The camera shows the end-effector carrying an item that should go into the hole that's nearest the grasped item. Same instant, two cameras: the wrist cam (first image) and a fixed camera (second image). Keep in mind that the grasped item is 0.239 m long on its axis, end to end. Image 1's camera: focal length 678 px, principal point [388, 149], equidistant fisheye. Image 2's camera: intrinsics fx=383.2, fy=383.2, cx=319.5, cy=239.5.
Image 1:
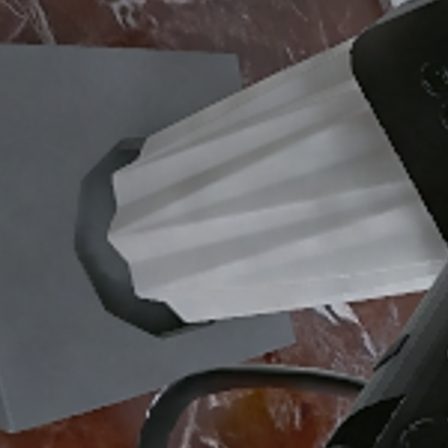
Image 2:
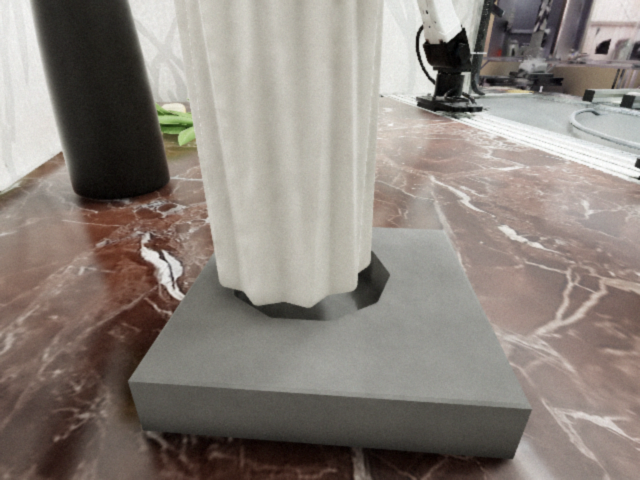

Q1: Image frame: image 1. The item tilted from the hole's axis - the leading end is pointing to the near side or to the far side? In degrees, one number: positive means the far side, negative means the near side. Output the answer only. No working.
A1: -1
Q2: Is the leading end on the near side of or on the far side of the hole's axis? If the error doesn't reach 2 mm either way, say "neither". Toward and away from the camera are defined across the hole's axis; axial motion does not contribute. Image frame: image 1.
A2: Far side
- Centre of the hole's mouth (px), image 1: [166, 234]
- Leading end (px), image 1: [187, 226]
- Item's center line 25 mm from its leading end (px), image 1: [221, 215]
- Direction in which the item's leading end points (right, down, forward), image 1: [-0.77, 0.25, 0.59]
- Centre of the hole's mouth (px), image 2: [309, 270]
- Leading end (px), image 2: [293, 264]
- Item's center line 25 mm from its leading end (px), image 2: [292, 223]
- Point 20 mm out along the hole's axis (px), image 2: [309, 238]
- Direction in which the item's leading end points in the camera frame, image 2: [0.01, 0.88, 0.47]
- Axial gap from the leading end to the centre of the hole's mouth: 0.45 cm
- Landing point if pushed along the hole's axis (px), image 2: [294, 271]
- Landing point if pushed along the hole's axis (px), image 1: [181, 227]
